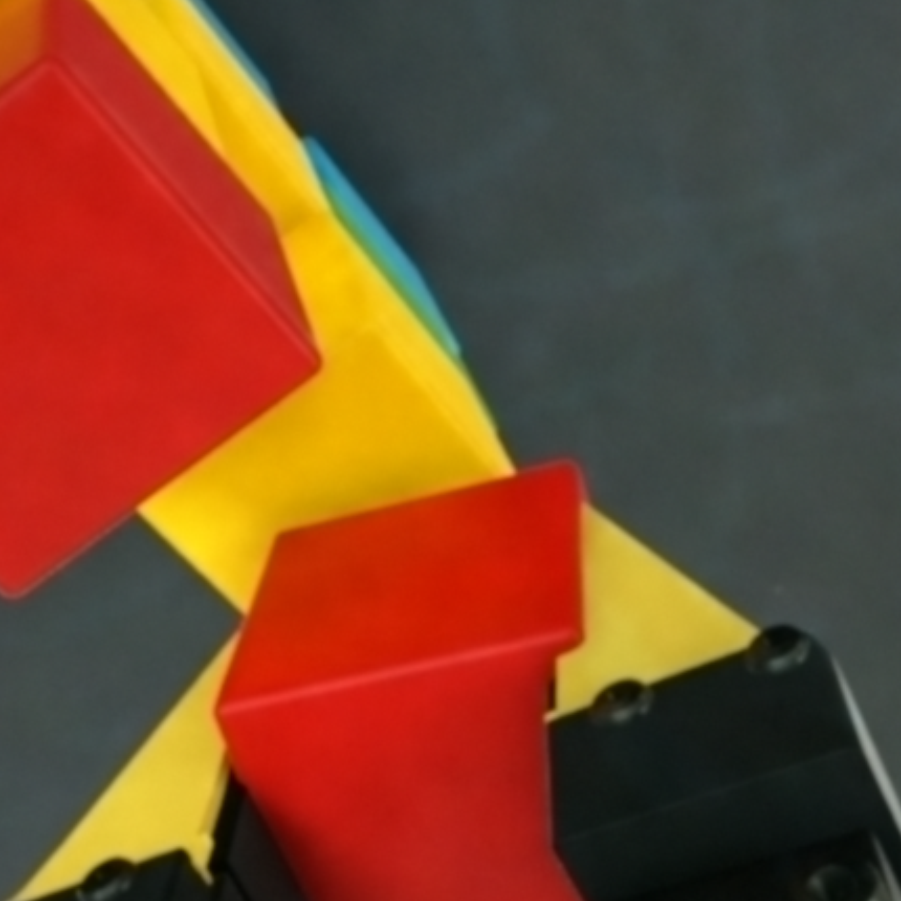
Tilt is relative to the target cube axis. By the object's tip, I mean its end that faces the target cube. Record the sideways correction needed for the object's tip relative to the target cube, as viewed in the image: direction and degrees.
Left, 14.9°
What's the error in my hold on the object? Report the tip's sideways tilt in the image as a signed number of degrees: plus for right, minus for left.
14.9°
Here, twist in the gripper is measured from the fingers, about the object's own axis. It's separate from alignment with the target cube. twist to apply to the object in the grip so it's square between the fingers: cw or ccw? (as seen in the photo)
ccw
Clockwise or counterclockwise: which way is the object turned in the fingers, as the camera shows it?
clockwise
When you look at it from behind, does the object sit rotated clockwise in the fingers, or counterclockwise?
clockwise
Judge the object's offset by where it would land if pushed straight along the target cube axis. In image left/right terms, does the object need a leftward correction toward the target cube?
Yes
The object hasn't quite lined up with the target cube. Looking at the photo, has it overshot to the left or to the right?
It has overshot to the right.
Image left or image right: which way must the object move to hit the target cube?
Image left
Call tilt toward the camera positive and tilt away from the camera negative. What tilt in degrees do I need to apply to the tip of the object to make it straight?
+10.6°
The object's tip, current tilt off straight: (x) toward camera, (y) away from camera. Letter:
y
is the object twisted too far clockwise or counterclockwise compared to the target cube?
clockwise
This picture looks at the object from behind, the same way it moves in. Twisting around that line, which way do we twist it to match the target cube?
Counterclockwise.
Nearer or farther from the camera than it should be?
farther
